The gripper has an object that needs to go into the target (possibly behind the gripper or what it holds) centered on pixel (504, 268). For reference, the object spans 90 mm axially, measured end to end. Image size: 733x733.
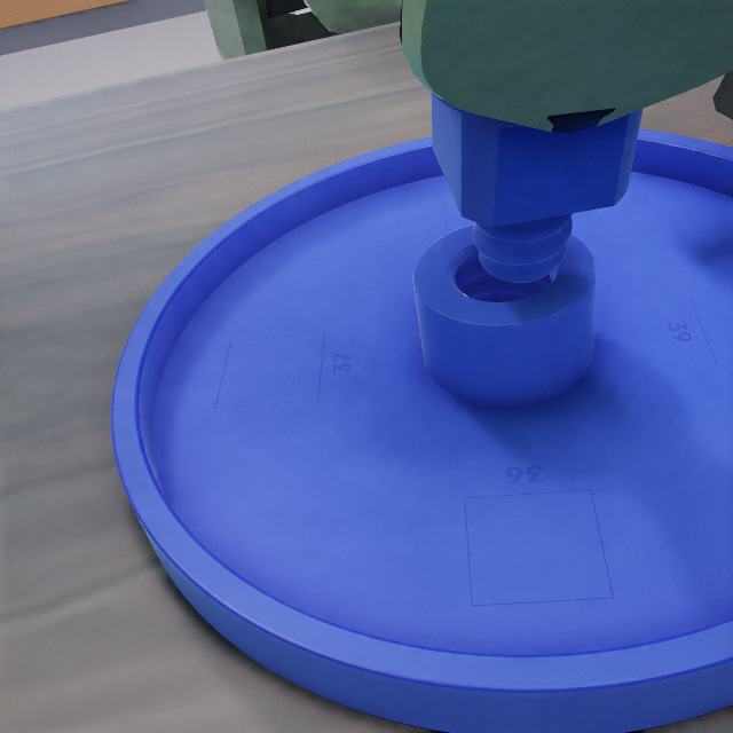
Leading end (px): (517,261)
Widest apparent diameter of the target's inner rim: 108 px
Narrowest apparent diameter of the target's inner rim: 62 px
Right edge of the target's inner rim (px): (559,264)
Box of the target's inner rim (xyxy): [450, 237, 558, 301]
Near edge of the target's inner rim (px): (505,301)
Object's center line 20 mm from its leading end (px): (522,191)
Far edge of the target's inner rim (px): (502,238)
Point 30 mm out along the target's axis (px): (497,156)
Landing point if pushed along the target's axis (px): (518,274)

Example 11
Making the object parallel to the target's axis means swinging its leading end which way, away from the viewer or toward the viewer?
Toward

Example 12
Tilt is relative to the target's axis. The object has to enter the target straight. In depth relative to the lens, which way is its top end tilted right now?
Toward the lens

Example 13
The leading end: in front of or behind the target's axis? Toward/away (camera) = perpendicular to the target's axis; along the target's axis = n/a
In front

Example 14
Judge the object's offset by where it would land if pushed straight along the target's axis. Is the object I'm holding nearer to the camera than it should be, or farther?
It's nearer than it should be.

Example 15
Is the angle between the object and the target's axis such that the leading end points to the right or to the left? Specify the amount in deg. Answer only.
Left, 5°

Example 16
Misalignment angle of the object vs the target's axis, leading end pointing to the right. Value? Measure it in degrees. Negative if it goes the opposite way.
-5

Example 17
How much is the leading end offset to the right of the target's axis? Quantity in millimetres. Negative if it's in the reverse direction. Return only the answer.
3.2

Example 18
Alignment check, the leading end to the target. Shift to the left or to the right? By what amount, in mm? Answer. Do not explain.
Left, 3.2 mm
